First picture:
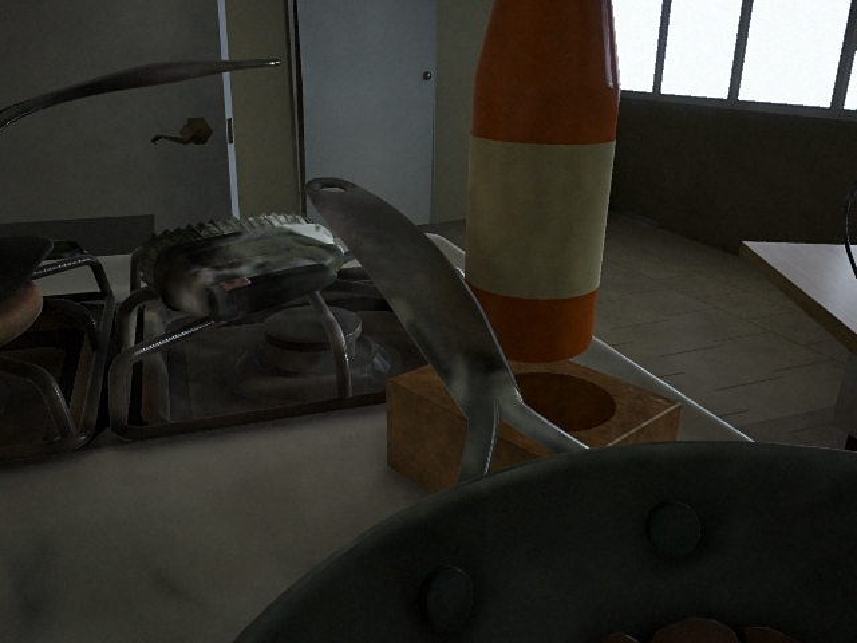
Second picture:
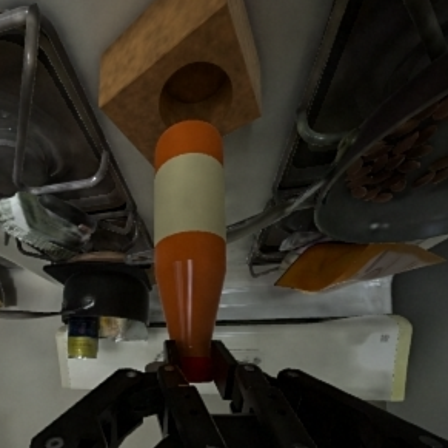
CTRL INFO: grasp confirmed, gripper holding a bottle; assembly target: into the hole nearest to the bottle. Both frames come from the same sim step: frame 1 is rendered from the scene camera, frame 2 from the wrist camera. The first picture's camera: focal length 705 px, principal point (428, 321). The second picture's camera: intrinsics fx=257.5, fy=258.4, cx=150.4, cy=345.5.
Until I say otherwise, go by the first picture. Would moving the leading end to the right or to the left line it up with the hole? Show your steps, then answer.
Leading end at (525, 340), hole at (549, 399)
Gap along the axis ≈ 23.7 mm
Pushed straight in, it lands at (522, 397)
Its miss has a component of 27.2 px to the left
Scale that way ≈ 2.62 px/mm
Offset = 27.2 / 2.62 = 10.4 mm
Final answer: right

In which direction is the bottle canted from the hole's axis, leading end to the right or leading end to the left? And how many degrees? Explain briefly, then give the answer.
Leading end at (525, 340)
50 mm back along its center line: (536, 208)
If it were straight, that would be at (534, 208)
The difference has a component of 2.4 px to the right
At about 2.89 px/mm, that's 2.4 / 2.89 = 0.8 mm
Its rear end leans asin(0.8 / 50) = 1° that way, so its leading end points to the left
Final answer: 1° left
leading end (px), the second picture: (188, 149)
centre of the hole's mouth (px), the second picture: (194, 104)
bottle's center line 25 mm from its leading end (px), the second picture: (188, 181)
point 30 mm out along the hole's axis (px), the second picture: (194, 145)
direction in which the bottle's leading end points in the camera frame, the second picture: [0.00, -1.00, 0.10]
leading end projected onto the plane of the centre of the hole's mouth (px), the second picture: (188, 118)

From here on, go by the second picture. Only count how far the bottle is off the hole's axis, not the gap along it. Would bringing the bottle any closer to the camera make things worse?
No
